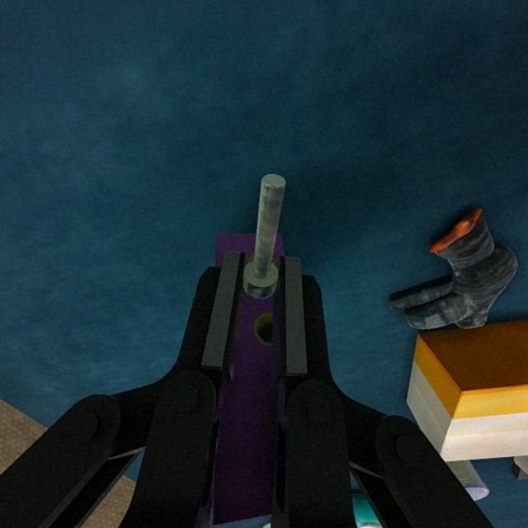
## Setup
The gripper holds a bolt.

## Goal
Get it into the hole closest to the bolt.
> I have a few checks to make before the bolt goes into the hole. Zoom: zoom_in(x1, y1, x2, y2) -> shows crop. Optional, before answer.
zoom_in(180, 180, 380, 380)
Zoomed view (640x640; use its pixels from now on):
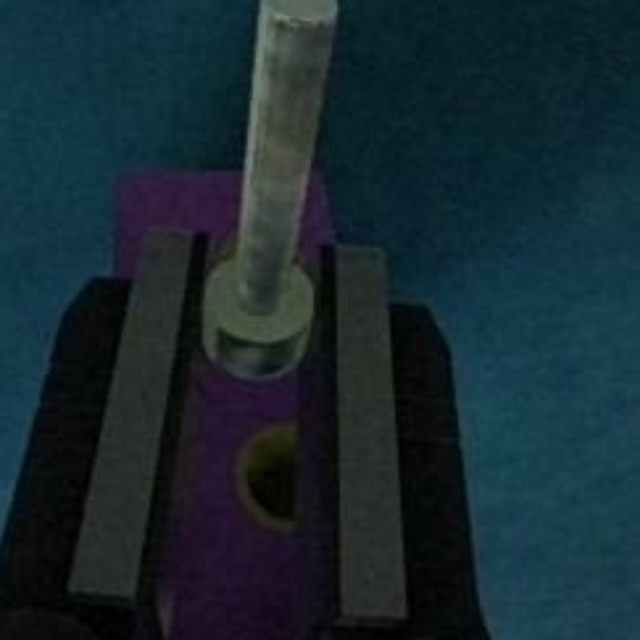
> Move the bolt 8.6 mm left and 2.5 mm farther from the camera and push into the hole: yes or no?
No. That move goes the wrong way. Move the bolt 8.6 mm right and 2.5 mm farther from the camera. Then push it straight in.
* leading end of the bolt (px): (254, 336)
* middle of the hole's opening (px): (293, 474)
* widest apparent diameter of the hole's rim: 96 px
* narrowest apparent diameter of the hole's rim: 88 px
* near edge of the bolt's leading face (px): (243, 380)
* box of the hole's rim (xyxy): [245, 432, 340, 521]
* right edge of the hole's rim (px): (339, 485)
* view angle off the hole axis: 26 degrees
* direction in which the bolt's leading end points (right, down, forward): [-0.09, 0.64, 0.76]
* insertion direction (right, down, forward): [-0.09, 0.64, 0.76]
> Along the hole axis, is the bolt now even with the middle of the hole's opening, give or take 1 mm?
no
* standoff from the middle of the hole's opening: 37.1 mm
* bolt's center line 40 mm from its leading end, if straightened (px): (298, 23)
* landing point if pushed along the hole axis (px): (234, 477)
